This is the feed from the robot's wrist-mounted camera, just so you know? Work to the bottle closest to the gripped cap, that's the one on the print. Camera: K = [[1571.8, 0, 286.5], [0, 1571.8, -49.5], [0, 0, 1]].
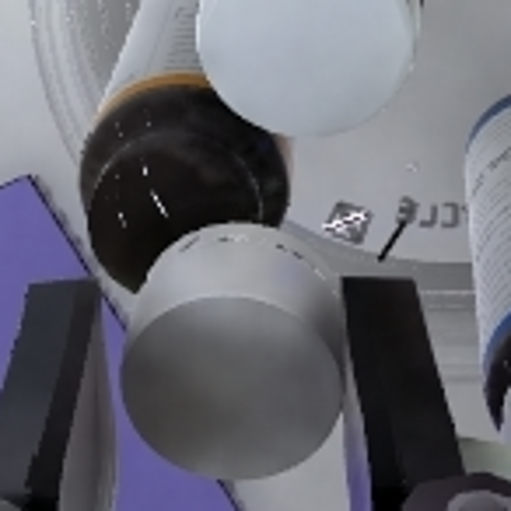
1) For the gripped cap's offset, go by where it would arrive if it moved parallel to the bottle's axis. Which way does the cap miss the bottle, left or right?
right
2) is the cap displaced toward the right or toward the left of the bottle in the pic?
toward the right
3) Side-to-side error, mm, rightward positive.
8.9 mm
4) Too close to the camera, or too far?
Too far.
